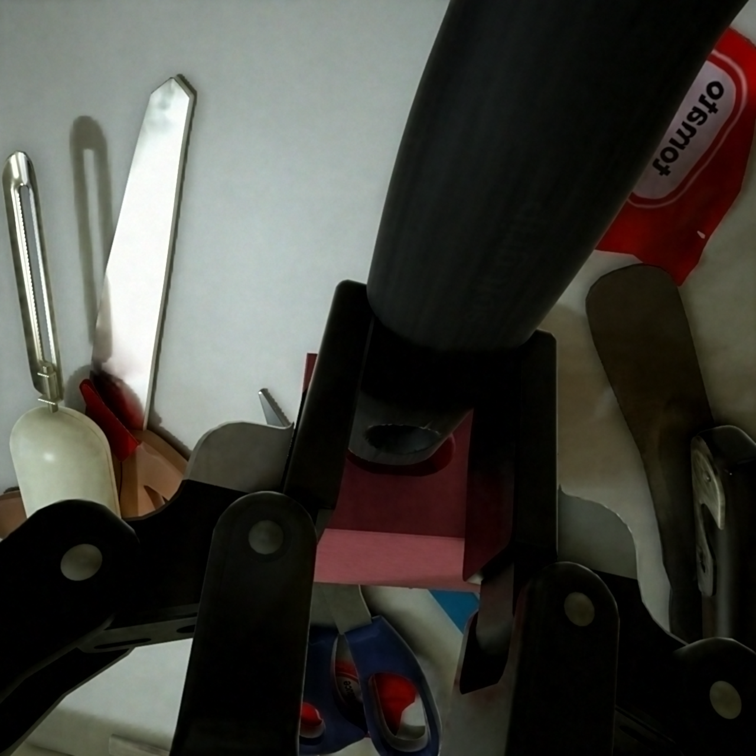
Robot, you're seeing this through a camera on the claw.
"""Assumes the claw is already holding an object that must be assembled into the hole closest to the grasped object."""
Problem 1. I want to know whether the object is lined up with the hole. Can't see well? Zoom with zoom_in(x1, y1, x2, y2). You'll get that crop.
zoom_in(190, 140, 660, 610)
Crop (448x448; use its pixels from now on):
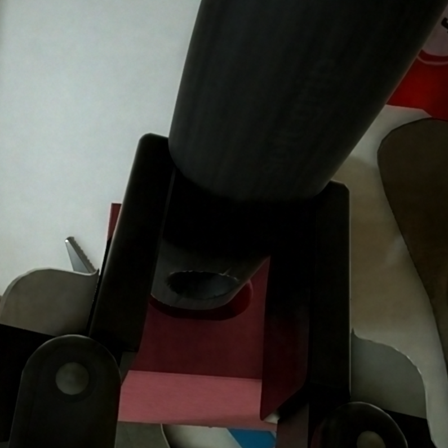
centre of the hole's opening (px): [198, 287]
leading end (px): [188, 290]
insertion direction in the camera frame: [-0.09, 0.52, 0.85]
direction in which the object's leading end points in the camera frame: [-0.19, 0.54, 0.82]
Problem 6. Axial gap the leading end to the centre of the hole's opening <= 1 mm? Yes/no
yes
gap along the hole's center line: 0.5 mm
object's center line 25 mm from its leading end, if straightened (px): [200, 236]
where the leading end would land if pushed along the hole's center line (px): [188, 291]
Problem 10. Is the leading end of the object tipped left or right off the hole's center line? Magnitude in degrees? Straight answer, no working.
6 deg left
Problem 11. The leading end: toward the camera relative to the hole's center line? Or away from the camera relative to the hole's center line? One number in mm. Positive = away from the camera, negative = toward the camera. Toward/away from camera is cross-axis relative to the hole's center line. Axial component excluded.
-1.6
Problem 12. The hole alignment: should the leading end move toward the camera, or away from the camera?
away
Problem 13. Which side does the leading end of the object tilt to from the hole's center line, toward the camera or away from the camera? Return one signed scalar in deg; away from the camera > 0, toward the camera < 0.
-4
